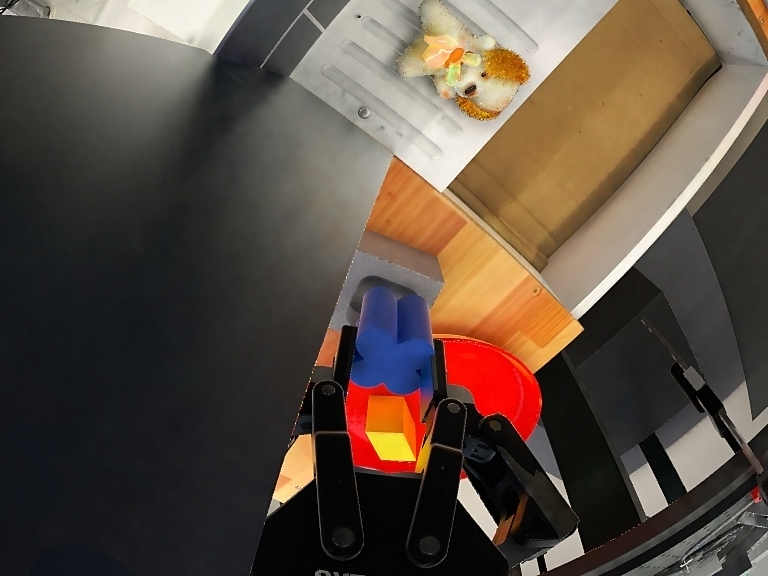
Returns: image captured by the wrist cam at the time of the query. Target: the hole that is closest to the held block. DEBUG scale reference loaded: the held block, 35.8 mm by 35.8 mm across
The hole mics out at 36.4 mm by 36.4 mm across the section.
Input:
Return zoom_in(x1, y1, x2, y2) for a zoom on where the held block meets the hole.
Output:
zoom_in(310, 240, 500, 430)
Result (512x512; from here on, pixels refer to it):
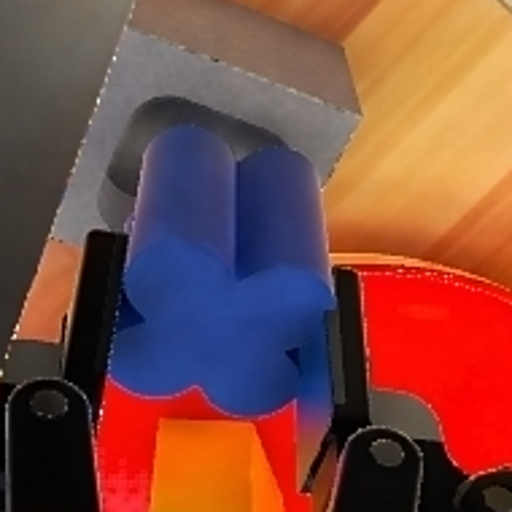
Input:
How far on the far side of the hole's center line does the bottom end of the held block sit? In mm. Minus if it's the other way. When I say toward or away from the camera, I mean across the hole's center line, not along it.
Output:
-0.7
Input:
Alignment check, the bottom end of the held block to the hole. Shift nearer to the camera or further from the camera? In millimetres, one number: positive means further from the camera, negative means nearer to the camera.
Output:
0.7
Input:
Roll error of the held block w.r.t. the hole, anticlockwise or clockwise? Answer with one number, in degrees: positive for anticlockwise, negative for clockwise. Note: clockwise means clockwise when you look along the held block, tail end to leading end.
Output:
7
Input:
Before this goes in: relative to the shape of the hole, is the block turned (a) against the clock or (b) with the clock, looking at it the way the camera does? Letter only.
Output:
a
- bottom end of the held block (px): (220, 210)
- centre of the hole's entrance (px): (193, 184)
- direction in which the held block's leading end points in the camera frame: [0.03, -0.48, 0.87]
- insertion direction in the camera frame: [0.02, -0.47, 0.88]
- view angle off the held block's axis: 34 deg
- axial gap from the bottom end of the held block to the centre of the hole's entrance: 11.1 mm
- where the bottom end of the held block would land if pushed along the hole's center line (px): (220, 182)
